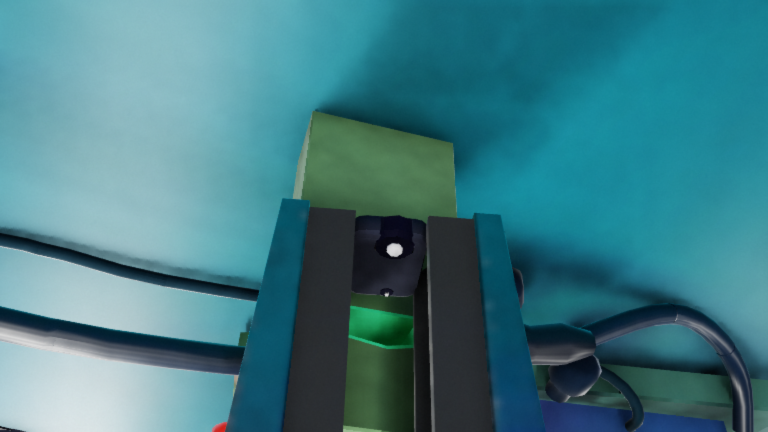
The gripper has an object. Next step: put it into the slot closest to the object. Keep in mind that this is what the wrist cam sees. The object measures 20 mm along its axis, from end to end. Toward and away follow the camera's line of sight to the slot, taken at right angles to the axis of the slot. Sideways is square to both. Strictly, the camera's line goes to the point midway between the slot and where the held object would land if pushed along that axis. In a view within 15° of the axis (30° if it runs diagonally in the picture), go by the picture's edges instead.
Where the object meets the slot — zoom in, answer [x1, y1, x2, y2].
[290, 200, 490, 400]
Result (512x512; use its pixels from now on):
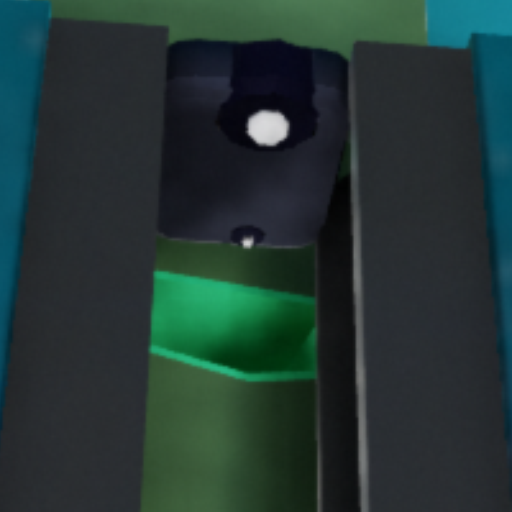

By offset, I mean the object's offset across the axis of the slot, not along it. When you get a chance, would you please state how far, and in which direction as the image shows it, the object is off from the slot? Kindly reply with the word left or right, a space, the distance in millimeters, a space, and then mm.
left 3.8 mm

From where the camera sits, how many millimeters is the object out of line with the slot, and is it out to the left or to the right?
3.8 mm, to the left

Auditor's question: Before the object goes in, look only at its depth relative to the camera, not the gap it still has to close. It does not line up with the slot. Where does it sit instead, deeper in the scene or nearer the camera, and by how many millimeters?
Deeper in the scene, 4.0 mm

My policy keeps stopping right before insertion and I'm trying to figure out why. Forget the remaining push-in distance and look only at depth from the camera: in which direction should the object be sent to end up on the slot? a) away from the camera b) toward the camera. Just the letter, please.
b

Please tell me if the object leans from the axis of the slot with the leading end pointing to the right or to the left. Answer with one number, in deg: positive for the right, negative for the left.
10

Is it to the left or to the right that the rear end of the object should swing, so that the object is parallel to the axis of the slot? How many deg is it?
10° right
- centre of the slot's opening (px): (232, 330)
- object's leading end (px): (232, 227)
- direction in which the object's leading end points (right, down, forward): [-0.10, 0.63, 0.77]
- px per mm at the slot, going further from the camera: 11.7
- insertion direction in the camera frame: [-0.29, 0.59, 0.76]
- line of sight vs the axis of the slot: 32°
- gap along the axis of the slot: 5.4 mm
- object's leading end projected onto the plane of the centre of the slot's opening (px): (211, 264)
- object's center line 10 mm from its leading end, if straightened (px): (273, 153)
